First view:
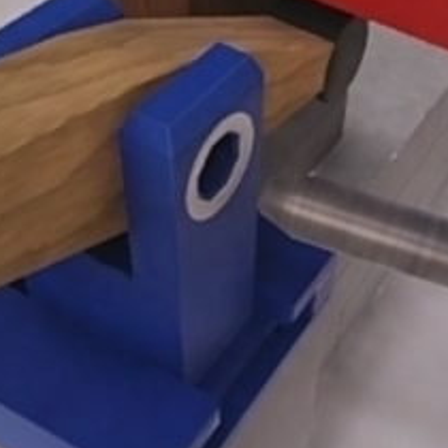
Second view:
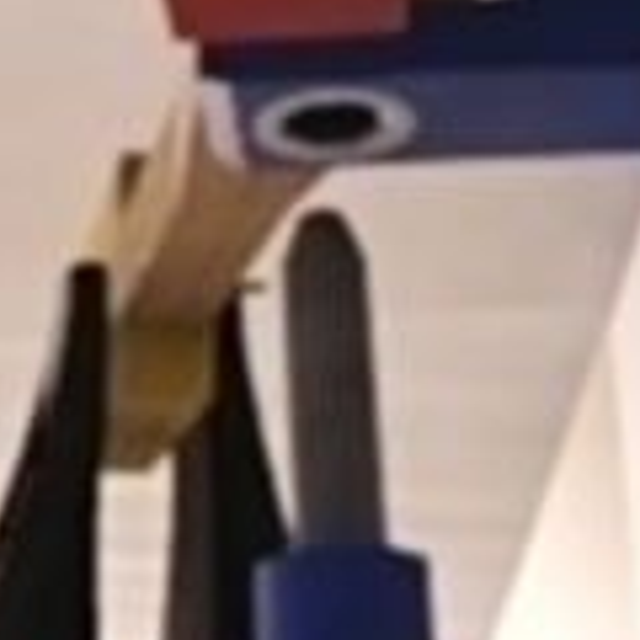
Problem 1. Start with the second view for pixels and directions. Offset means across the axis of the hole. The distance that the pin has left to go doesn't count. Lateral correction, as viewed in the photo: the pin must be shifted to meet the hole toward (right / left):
Right
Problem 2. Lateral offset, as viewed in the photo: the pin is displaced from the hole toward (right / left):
Left
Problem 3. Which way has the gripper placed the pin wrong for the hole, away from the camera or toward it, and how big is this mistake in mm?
Away from the camera, 2.6 mm.
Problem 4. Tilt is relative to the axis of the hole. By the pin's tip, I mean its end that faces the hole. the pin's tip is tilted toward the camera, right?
no
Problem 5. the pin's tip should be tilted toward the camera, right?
yes
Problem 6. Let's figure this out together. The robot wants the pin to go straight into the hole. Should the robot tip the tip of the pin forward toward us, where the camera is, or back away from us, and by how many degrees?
Forward toward us, 11 degrees.
